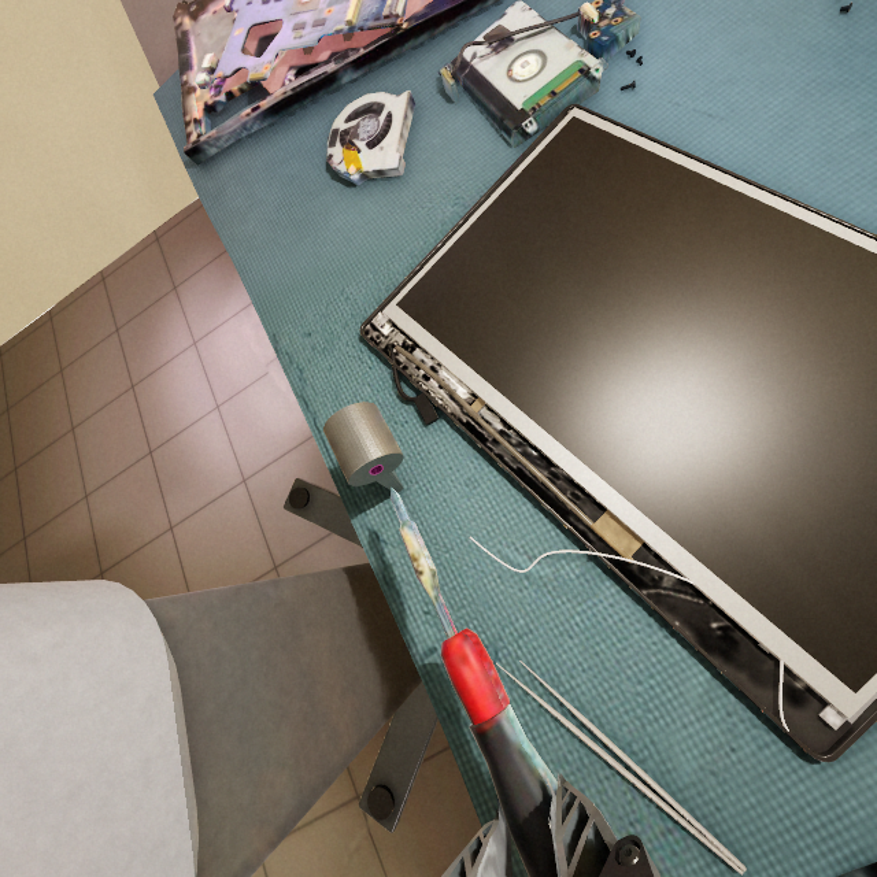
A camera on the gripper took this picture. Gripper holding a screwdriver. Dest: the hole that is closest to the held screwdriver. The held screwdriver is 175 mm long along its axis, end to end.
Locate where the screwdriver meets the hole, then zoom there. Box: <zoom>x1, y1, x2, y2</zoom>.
<zoom>330, 410, 470, 550</zoom>
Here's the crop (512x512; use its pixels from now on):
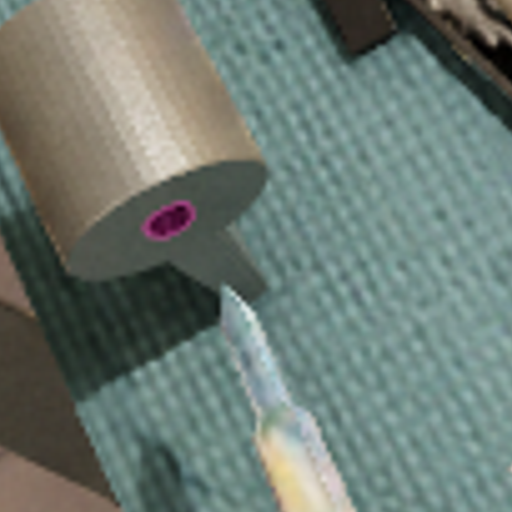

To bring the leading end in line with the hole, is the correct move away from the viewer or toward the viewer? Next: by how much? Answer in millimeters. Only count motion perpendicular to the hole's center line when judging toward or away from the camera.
3.8 mm toward

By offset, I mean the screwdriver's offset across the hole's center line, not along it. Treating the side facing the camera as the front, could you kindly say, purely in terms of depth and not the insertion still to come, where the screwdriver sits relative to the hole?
Behind it

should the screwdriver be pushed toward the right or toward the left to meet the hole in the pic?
toward the left
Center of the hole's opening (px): (170, 221)
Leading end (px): (222, 287)
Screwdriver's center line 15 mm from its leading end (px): (269, 381)
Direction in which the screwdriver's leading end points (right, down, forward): [-0.47, -0.78, 0.42]
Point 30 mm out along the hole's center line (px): (269, 414)

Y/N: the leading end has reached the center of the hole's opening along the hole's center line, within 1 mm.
No
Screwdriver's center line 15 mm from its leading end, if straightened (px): (271, 383)
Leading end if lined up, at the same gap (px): (204, 288)
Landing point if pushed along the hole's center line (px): (189, 222)
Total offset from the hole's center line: 4.4 mm
